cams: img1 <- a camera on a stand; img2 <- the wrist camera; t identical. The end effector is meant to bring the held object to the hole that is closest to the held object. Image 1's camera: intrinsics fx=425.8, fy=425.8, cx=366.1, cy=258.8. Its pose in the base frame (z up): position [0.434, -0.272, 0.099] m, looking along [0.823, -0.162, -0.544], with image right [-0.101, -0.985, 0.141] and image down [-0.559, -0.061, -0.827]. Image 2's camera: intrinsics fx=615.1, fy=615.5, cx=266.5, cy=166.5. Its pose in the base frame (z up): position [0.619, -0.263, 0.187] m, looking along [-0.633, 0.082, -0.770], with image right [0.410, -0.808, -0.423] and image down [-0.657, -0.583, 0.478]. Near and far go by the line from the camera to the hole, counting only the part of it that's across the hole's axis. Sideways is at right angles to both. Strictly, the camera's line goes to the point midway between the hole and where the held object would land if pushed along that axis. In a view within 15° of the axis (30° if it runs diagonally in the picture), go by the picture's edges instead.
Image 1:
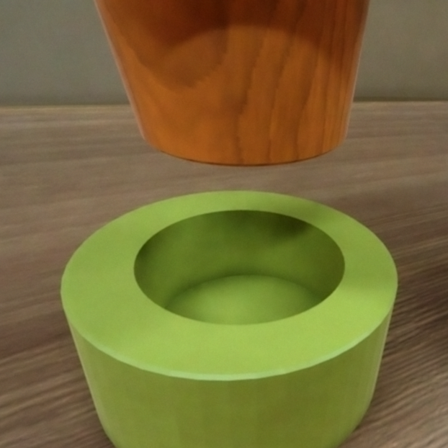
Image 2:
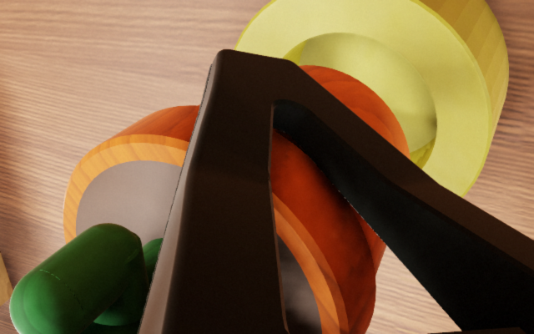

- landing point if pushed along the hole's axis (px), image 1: (250, 242)
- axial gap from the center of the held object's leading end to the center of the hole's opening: 30 mm
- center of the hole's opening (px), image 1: (245, 256)
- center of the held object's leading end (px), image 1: (249, 131)
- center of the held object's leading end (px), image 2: (321, 152)
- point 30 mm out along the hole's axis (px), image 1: (244, 140)
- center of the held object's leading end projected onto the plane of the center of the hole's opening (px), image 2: (359, 102)
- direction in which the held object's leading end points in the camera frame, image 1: [-0.08, 0.83, 0.56]
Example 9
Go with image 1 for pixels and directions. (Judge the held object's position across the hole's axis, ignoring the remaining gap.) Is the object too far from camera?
Yes
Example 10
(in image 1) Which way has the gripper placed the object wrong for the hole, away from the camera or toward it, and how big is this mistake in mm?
Away from the camera, 7 mm.
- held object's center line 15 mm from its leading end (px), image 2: (293, 181)
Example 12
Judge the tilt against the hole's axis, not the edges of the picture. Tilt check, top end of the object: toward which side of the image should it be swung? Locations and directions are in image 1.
Right
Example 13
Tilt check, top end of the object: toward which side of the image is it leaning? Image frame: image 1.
Left
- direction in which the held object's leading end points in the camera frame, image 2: [0.47, -0.44, 0.76]
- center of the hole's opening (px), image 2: (347, 118)
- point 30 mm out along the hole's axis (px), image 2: (307, 169)
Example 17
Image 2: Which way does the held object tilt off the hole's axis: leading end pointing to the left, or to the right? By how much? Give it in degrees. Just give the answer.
4° right
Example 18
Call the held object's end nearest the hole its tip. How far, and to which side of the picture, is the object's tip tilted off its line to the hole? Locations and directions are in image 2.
4° to the right
